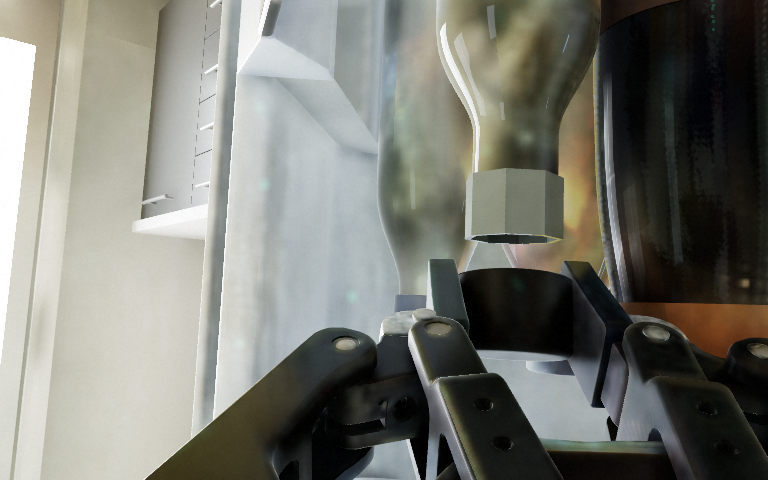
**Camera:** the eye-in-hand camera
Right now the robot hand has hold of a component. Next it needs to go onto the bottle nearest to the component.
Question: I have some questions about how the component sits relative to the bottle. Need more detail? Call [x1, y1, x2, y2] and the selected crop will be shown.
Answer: [430, 200, 620, 390]
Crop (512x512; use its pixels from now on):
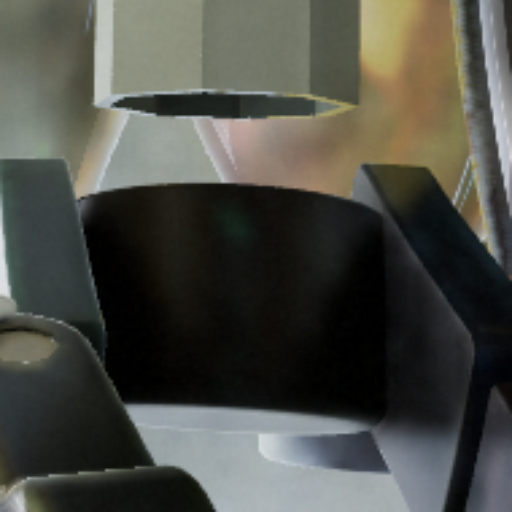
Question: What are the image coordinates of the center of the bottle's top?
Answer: (221, 107)
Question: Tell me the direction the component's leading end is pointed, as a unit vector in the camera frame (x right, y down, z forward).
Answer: [0.07, -0.97, 0.24]
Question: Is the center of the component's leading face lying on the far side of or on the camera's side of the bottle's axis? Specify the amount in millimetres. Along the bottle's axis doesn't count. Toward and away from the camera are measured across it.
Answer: Can't tell exactly from this view: probably between 4.0 mm to the camera's side and 7.0 mm to the far side. I'd look again from closer, or from another side.
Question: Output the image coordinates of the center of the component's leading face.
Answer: (222, 214)
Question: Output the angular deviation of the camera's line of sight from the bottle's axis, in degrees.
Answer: 84
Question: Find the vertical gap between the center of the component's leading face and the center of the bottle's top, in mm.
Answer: 10.5
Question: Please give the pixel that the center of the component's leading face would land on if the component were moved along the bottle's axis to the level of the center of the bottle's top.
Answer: (223, 107)
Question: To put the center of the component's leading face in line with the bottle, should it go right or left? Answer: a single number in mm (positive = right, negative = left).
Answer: -0.2
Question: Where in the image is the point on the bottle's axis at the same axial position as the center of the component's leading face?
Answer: (220, 214)
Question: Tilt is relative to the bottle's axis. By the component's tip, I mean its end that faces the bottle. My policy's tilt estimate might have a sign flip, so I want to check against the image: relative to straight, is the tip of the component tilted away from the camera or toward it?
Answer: The tip is tilted away from the camera.
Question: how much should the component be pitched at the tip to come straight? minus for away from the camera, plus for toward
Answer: +9°
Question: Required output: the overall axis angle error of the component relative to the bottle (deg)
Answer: 9
